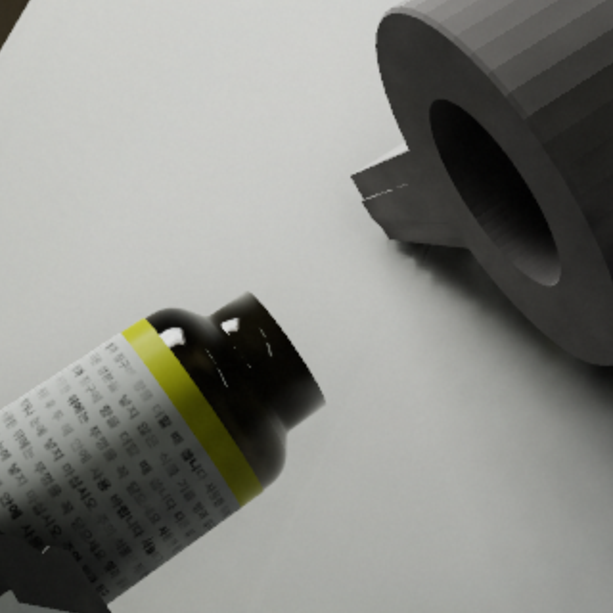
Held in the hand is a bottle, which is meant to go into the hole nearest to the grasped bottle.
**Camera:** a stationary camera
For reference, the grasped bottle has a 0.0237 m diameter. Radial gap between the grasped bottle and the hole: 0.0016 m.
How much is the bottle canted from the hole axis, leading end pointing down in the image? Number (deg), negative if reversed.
-1

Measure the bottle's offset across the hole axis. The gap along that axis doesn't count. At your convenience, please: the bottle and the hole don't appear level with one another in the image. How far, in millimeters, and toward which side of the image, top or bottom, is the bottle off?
Toward the bottom, 2 mm

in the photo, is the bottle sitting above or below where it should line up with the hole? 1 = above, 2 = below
2

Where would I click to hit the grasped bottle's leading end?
x=285, y=348

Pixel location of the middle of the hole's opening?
x=493, y=193

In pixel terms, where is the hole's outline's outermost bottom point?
x=553, y=285

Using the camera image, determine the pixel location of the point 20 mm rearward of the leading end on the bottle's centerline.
x=131, y=454

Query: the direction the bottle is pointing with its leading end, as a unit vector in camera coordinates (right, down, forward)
[0.76, -0.53, 0.37]

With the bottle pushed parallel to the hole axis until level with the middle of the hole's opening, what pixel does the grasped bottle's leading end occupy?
x=501, y=206
